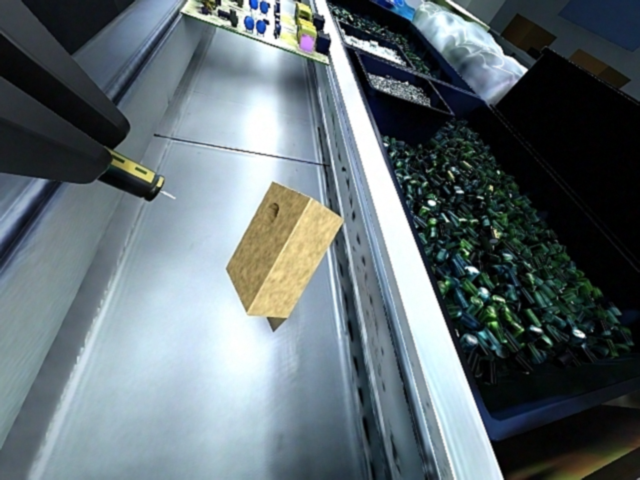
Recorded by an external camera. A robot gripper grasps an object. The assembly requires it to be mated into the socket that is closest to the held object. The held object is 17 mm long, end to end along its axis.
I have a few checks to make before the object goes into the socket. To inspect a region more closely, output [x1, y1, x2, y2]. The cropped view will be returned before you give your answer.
[60, 50, 370, 360]
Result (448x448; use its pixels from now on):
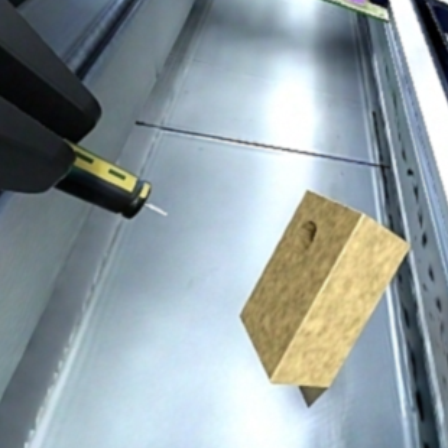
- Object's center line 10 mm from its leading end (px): (104, 184)
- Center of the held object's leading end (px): (164, 212)
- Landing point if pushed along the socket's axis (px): (287, 262)
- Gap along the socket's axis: 30 mm
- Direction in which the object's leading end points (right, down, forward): [0.57, 0.36, 0.74]
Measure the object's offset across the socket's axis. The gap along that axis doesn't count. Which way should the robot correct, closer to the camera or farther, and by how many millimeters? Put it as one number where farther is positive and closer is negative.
-3 mm
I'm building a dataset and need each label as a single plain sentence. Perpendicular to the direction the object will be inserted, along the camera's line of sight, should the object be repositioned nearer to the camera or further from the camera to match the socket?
It should be repositioned nearer to the camera.
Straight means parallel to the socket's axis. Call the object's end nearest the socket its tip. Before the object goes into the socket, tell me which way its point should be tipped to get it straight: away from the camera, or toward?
Toward
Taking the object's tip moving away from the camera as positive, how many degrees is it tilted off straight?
5°
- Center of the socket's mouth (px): (304, 237)
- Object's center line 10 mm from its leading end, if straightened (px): (102, 187)
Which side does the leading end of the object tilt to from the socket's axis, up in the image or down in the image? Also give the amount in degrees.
Down, 4°
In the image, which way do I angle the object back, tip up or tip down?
Tip up
